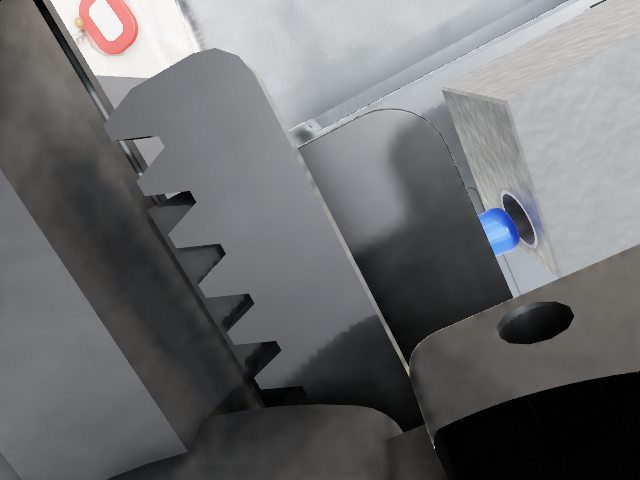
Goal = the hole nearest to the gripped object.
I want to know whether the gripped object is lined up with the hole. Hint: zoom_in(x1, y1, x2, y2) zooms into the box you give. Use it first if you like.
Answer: zoom_in(470, 180, 580, 290)
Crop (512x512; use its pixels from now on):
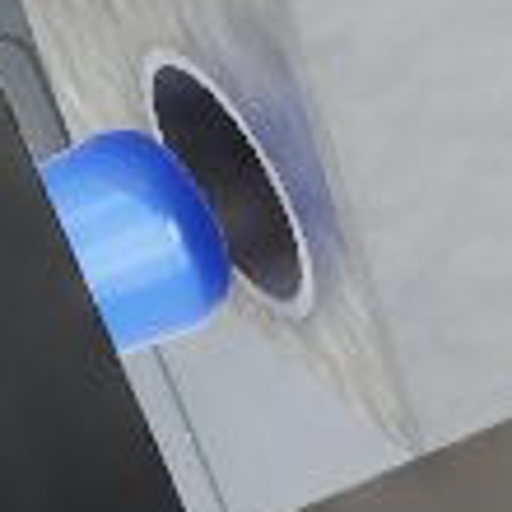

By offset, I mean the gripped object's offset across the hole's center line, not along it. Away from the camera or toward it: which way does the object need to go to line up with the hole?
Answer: toward

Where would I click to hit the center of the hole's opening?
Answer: (224, 183)

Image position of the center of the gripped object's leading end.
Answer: (186, 211)

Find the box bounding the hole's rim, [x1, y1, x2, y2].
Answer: [152, 65, 301, 301]

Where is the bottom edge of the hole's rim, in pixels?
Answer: (290, 301)

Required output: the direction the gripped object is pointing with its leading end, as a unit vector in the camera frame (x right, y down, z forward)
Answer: [0.89, -0.44, -0.13]

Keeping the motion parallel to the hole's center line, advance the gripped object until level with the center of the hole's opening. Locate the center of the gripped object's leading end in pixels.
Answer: (212, 198)
